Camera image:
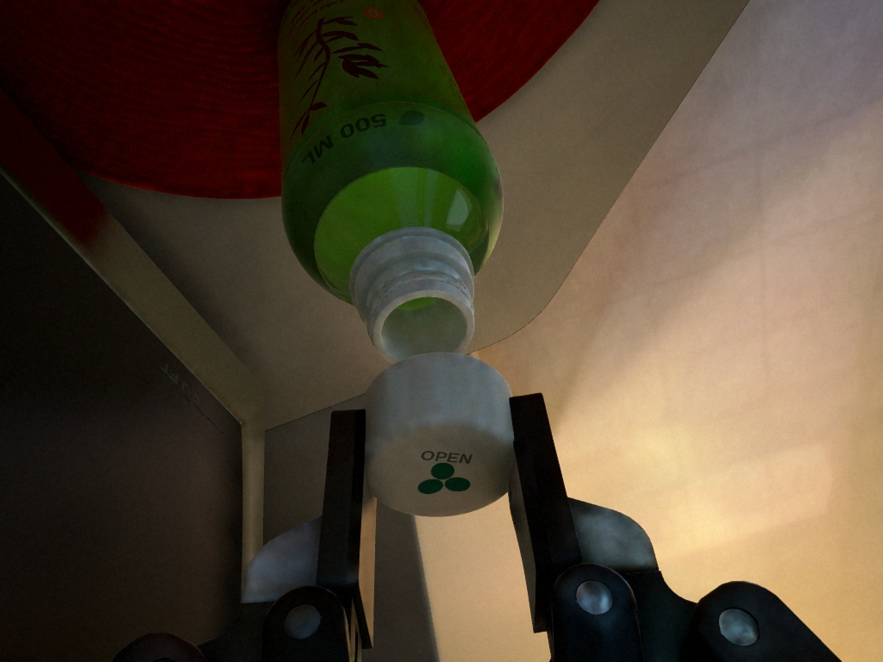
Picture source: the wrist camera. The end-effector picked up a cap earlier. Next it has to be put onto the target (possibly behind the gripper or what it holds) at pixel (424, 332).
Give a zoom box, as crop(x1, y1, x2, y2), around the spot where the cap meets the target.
crop(230, 130, 640, 540)
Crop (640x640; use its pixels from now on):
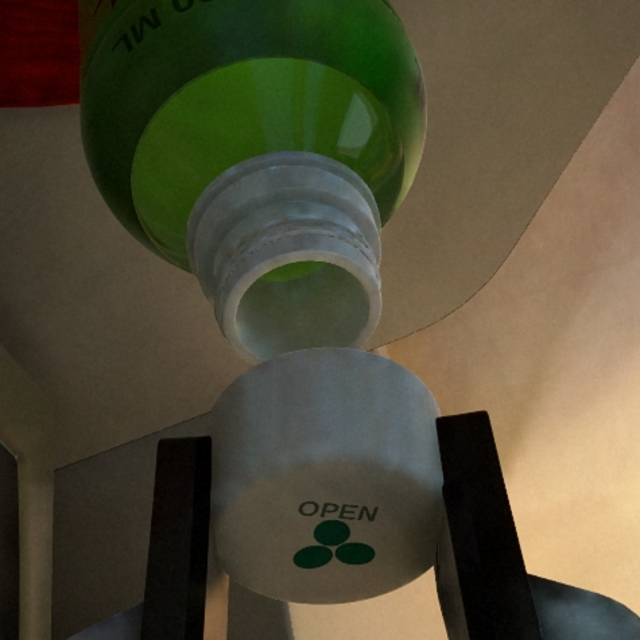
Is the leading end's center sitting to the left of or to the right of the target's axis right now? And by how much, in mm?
left, 1 mm
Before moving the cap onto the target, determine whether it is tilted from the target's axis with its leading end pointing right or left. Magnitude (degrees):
right, 7 deg
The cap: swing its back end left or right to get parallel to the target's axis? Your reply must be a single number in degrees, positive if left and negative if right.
-7
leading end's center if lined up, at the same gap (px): (338, 465)
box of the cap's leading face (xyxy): [206, 342, 440, 501]
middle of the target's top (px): (302, 315)
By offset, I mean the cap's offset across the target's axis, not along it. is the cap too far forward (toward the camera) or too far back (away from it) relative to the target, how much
too far forward, 8 mm
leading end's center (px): (323, 427)
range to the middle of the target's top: 17.5 cm
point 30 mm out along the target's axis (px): (337, 458)
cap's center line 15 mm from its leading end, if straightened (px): (344, 517)
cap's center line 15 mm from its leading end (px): (330, 521)
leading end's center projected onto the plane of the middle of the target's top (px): (289, 278)
